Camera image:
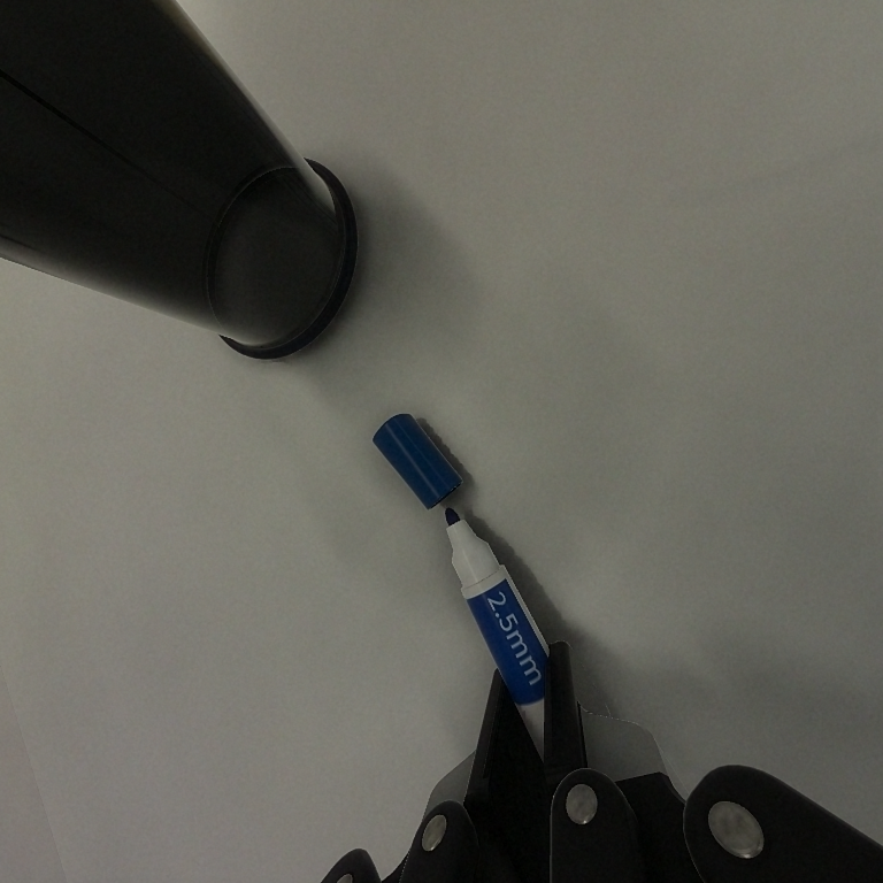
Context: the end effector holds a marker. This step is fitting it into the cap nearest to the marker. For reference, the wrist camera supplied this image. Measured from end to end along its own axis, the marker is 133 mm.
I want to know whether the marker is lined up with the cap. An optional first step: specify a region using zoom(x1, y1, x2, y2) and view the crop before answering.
zoom(400, 470, 530, 600)
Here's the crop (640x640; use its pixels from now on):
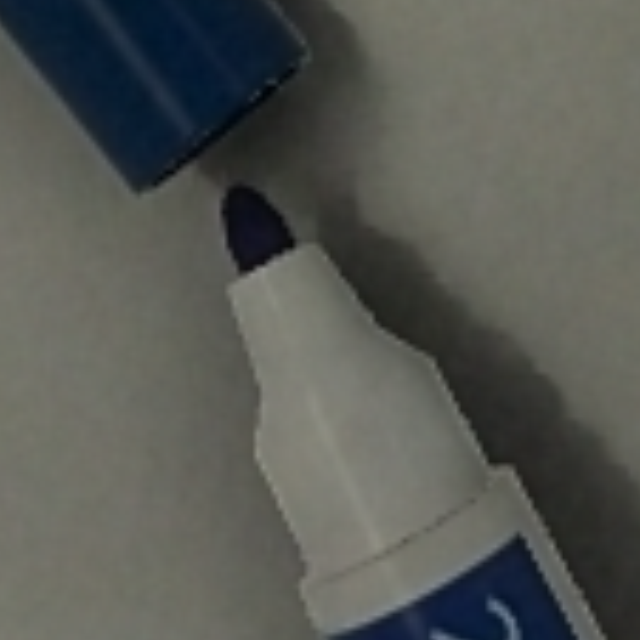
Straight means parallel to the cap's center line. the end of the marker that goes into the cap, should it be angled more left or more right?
left
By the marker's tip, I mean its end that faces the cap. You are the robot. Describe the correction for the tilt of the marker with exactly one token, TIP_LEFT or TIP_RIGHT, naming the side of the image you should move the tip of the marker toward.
TIP_LEFT
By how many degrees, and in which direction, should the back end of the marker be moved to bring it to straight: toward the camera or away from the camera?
7°, away from the camera
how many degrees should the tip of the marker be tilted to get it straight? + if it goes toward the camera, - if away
+7°
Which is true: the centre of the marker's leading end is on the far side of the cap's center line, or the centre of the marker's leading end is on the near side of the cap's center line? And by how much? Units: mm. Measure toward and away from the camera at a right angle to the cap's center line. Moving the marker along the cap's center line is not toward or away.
Hard to tell from this view: probably between 10.0 mm to the near side and 17.0 mm to the far side. I'd look again from closer, or from another side.
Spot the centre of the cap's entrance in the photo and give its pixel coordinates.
(226, 126)
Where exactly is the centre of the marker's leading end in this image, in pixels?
(232, 185)
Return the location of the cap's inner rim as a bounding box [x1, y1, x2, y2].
[150, 64, 301, 188]
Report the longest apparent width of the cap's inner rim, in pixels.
195
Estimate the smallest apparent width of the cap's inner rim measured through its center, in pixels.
11
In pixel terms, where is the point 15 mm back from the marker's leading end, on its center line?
(335, 390)
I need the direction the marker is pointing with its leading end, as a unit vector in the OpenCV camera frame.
[-0.45, -0.83, 0.34]
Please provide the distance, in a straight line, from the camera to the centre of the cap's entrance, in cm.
10.1 cm
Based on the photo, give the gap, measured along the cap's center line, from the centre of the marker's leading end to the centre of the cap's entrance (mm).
3.4
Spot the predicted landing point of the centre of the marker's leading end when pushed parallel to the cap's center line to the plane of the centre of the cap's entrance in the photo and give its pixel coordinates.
(201, 146)
